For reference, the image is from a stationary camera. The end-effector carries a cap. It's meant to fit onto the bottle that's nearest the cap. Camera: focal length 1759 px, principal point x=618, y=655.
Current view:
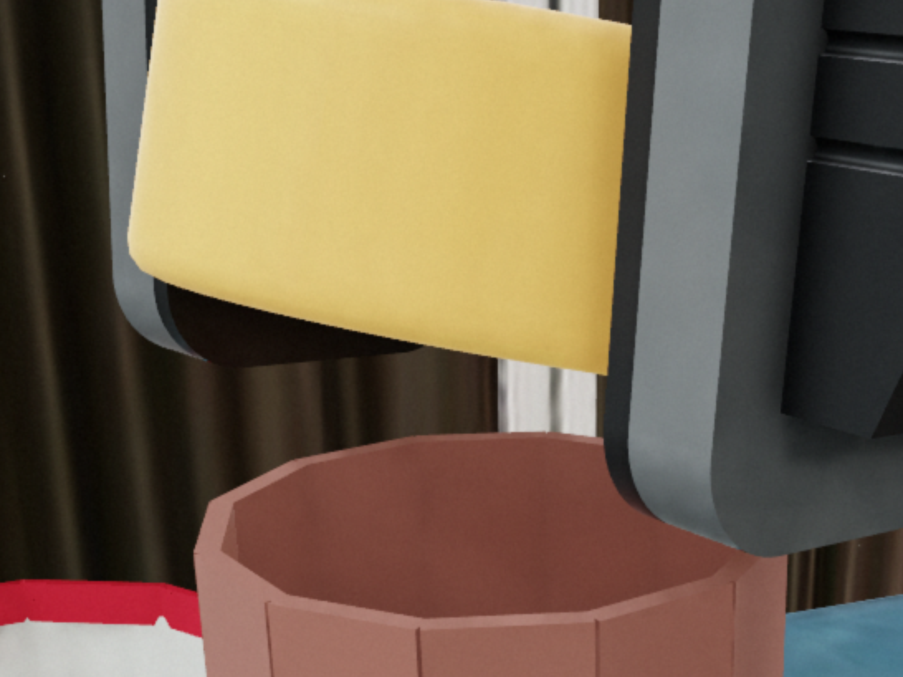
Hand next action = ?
Tilt the cap's rear end 11 deg to the left and 9 deg nearer to the camera, pivoting on its bottom. Shift the cap 0.6 mm to the right. Then push it straight on.
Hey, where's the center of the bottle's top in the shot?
x=494, y=511
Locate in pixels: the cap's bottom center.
x=479, y=341
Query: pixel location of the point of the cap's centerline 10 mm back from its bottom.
x=510, y=153
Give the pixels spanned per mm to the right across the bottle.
17.7
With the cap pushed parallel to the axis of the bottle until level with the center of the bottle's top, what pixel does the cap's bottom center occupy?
x=483, y=510
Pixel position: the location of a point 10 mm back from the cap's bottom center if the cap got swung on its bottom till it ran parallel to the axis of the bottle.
x=475, y=152
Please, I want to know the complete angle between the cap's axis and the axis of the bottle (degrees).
14
